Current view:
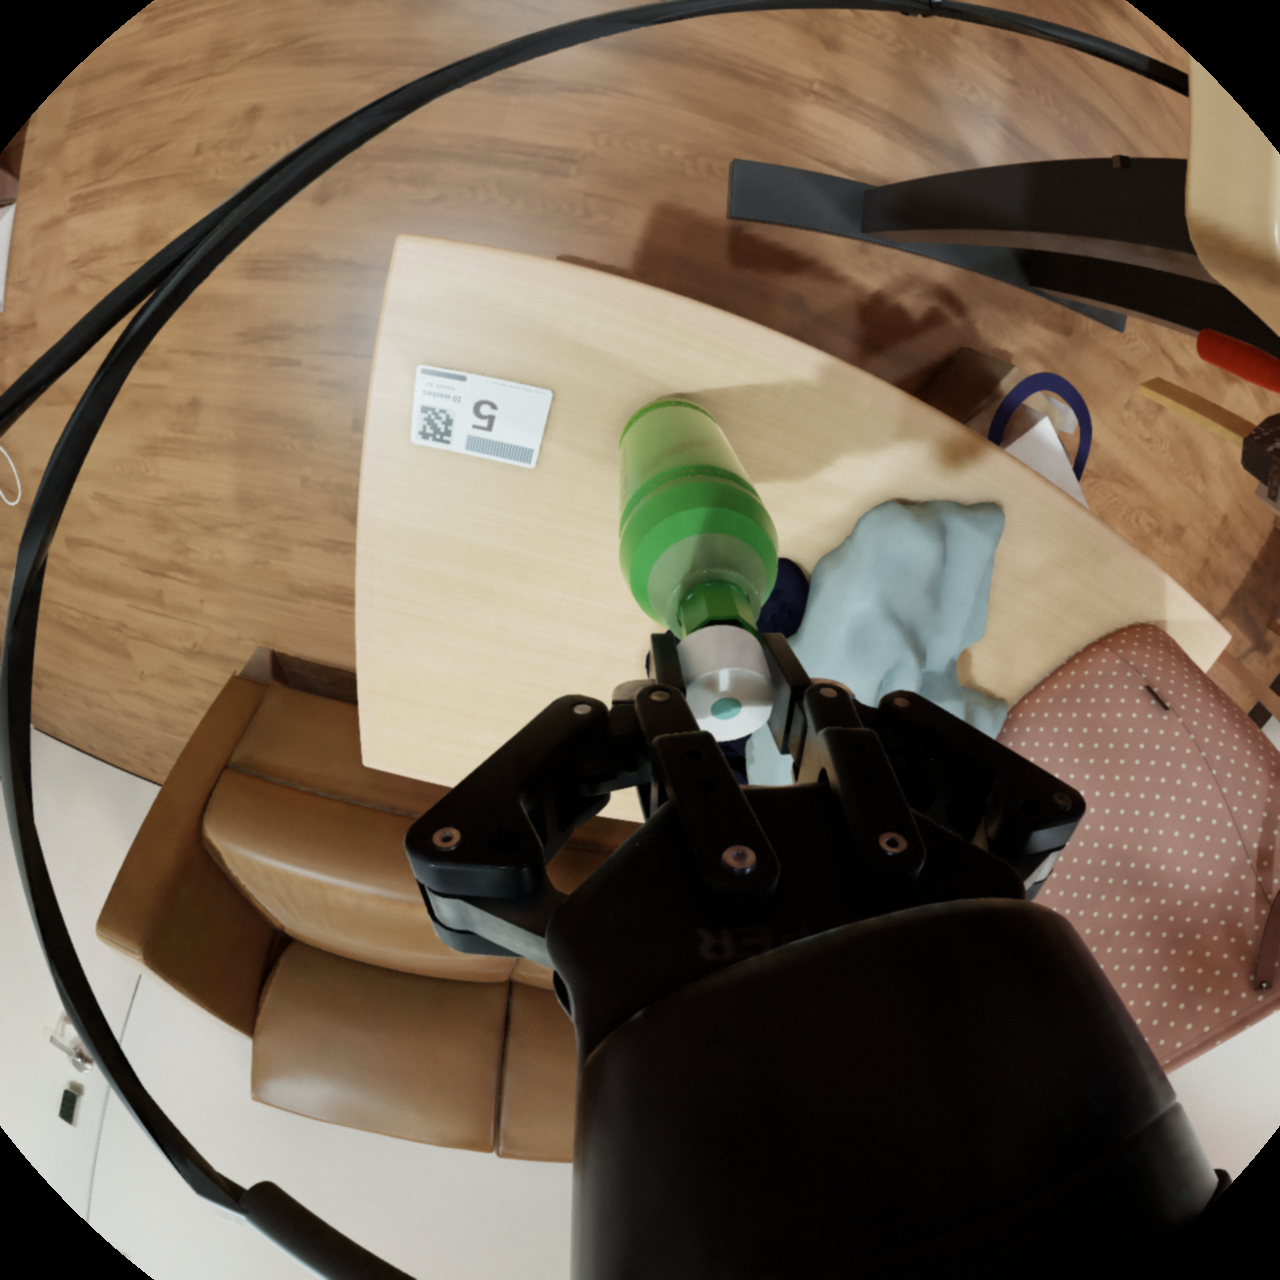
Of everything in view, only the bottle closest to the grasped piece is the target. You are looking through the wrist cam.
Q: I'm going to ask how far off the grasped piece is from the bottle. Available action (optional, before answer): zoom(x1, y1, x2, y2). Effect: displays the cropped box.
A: zoom(620, 560, 790, 730)
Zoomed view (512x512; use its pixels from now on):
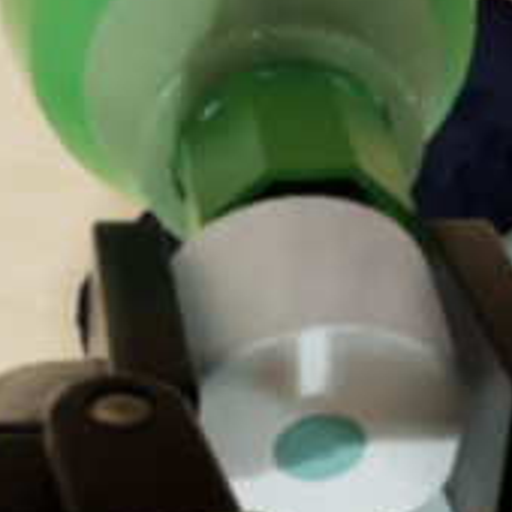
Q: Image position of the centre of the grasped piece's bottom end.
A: [290, 306]
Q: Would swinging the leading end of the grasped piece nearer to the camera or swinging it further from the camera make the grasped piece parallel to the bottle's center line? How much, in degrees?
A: 1 degree further
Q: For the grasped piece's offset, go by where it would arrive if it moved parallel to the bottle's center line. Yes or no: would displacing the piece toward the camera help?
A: Yes
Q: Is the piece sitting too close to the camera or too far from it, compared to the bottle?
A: Too far
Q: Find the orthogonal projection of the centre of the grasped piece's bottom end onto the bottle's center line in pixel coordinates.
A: [314, 289]
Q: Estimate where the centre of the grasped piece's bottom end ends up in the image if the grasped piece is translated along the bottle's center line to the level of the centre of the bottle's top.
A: [283, 273]
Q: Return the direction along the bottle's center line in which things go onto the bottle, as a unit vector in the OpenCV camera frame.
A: [-0.03, -0.62, 0.79]
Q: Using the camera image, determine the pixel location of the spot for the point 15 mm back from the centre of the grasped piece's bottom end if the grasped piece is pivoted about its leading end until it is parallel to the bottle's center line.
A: [311, 406]
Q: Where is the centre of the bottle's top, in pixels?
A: [306, 256]
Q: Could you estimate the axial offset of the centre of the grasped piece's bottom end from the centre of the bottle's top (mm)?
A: 5.5
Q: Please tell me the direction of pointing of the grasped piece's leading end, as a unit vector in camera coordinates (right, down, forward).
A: [-0.04, -0.62, 0.78]
